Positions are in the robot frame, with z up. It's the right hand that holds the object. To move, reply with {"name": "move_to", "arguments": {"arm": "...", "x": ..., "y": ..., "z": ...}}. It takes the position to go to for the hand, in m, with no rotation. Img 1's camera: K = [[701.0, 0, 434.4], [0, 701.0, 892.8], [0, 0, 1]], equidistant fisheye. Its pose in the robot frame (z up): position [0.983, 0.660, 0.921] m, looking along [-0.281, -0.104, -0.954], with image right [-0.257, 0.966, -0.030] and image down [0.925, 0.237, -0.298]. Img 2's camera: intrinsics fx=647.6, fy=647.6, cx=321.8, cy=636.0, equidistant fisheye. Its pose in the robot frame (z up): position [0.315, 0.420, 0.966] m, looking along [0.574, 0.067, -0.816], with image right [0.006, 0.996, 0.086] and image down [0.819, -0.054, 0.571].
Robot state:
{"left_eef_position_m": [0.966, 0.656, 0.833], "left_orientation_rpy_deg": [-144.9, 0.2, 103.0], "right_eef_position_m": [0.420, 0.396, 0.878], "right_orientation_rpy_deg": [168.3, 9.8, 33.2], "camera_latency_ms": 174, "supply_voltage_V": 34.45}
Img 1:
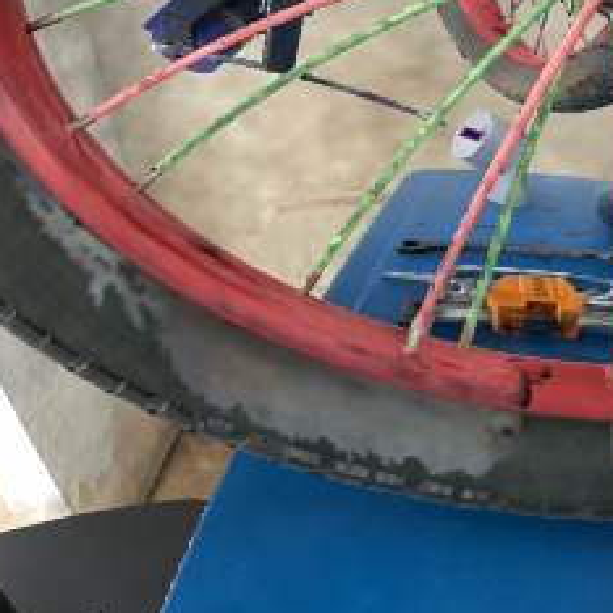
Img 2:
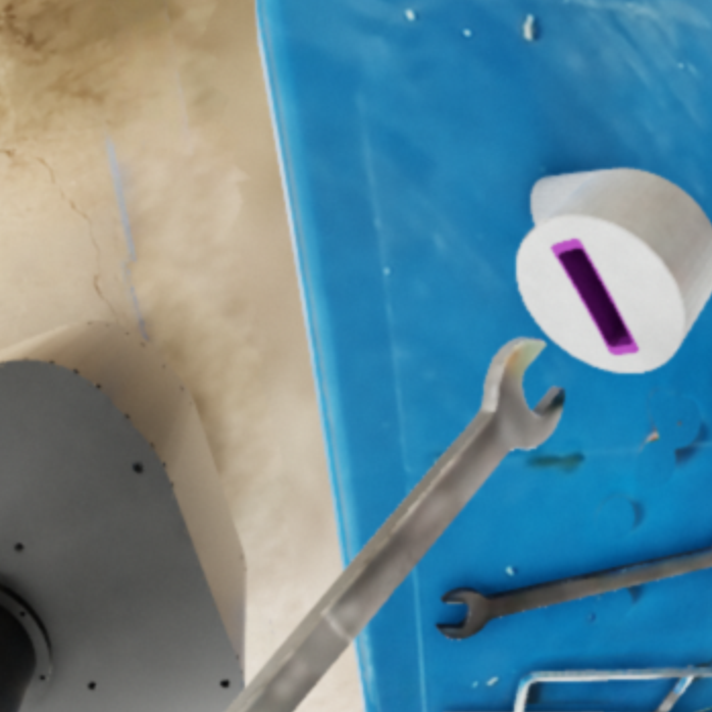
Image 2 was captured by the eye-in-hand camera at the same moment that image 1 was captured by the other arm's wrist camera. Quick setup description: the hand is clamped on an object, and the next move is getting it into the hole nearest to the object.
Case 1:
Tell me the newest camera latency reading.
174 ms

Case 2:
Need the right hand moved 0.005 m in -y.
{"name": "move_to", "arguments": {"arm": "right", "x": 0.420, "y": 0.391, "z": 0.878}}
